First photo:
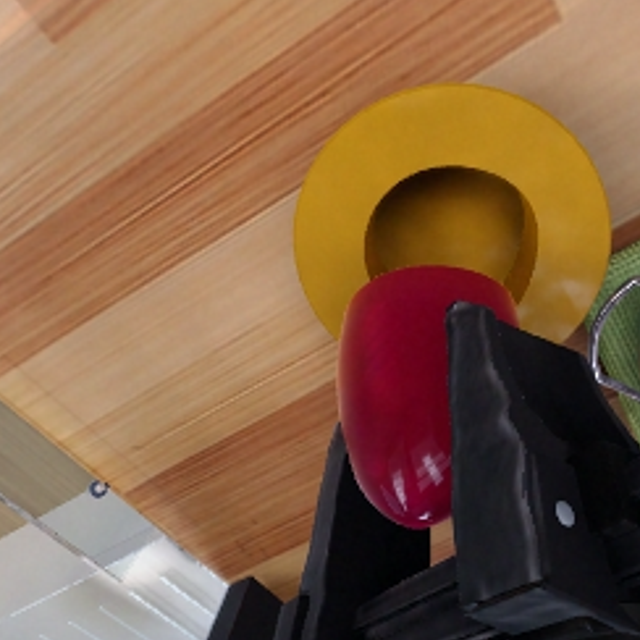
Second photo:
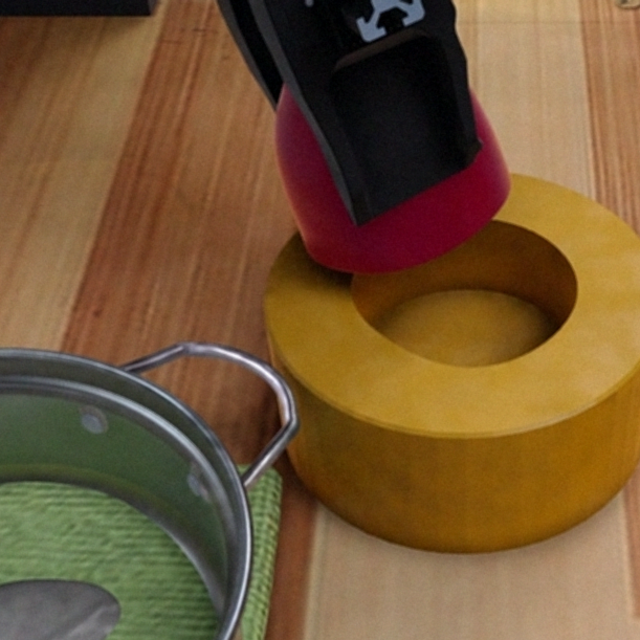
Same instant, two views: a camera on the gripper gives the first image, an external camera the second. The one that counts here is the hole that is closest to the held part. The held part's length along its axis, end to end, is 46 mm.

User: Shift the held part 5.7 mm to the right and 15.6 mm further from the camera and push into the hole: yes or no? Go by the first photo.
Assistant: No. That move goes the wrong way. Swing the held part's tail end 21° nearer to the camera, pivoting on its leading end. Shift the held part 5.7 mm to the right and 15.6 mm nearer to the camera. Then slide it straight in.
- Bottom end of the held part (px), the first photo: (432, 329)
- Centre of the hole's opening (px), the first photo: (453, 256)
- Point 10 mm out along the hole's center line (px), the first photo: (455, 271)
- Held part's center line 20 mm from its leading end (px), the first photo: (434, 402)
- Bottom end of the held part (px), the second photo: (408, 215)
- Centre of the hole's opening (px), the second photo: (464, 287)
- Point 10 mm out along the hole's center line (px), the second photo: (463, 247)
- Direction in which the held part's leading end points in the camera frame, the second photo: [0.31, 0.76, 0.57]
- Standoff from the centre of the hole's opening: 7.5 mm
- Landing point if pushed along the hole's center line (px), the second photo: (409, 245)
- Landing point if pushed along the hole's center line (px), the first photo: (433, 315)
